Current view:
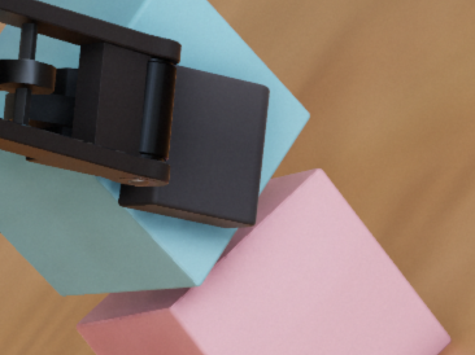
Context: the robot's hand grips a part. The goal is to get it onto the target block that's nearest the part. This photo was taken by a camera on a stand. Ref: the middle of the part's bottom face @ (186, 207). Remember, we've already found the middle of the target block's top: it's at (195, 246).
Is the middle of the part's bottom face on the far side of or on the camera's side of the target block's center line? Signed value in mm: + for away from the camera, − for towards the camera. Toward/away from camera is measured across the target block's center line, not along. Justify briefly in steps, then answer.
Bottom at (186, 207), target block at (195, 246)
Gap along the axis ≈ 6.4 mm
Pushed straight on, it lands at (215, 244)
Its miss has a component of 10.7 px towards the camera
Scale that way ≈ 1.61 px/mm
Offset = 10.7 / 1.61 = 6.6 mm
So: -6.6
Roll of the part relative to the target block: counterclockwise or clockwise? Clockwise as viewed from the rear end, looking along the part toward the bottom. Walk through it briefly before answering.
Across its bottom, its midline runs from (130, 293) to (242, 123)
Matched to the target block, that would run from (121, 293) to (250, 122)
So it's rolled about 7° counterclockwise
So: Counterclockwise
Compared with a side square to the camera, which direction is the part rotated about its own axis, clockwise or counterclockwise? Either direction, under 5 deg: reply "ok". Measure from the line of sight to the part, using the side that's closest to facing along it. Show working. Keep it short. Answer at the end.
Across its bottom, its midline runs from (130, 293) to (242, 123)
Square to the camera, that would run from (103, 285) to (269, 130)
So it's rolled about 29° counterclockwise
So: Counterclockwise
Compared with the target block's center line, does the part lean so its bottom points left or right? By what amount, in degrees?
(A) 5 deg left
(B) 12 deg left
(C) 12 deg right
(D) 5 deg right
D
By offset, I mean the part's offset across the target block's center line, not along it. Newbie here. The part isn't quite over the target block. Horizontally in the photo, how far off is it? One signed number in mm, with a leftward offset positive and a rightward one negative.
-2.2 mm
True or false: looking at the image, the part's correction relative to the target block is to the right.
False
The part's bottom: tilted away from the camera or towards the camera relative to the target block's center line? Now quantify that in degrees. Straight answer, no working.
Away, 14 deg
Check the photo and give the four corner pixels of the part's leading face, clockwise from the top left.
(172, 130), (314, 115), (201, 288), (60, 298)
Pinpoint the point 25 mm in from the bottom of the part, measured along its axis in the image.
(68, 81)
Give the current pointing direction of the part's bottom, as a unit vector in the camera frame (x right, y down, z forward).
[0.62, 0.66, 0.43]
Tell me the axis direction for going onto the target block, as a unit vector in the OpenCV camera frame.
[0.60, 0.78, 0.20]
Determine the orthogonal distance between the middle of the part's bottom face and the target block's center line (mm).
7.0 mm
